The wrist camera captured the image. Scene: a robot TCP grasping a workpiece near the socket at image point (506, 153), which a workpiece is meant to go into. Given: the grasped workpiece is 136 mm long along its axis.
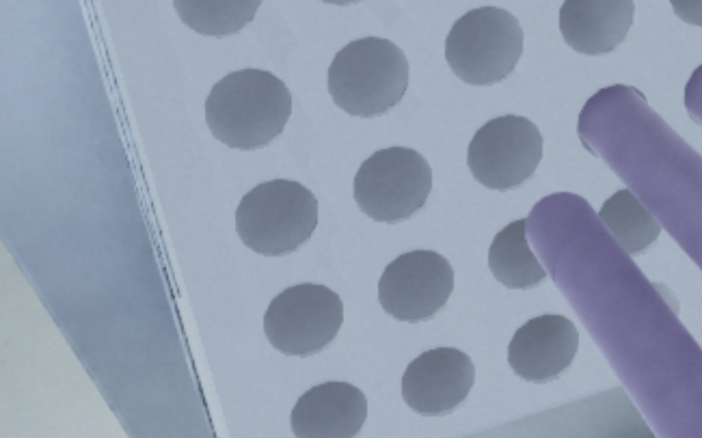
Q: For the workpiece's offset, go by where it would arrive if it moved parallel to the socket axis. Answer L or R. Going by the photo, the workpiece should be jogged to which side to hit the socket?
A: L
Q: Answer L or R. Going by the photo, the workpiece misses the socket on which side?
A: R
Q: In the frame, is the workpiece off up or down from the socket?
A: down
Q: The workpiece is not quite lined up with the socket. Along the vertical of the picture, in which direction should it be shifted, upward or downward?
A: Upward
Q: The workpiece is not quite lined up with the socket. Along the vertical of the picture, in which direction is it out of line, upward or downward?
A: Downward
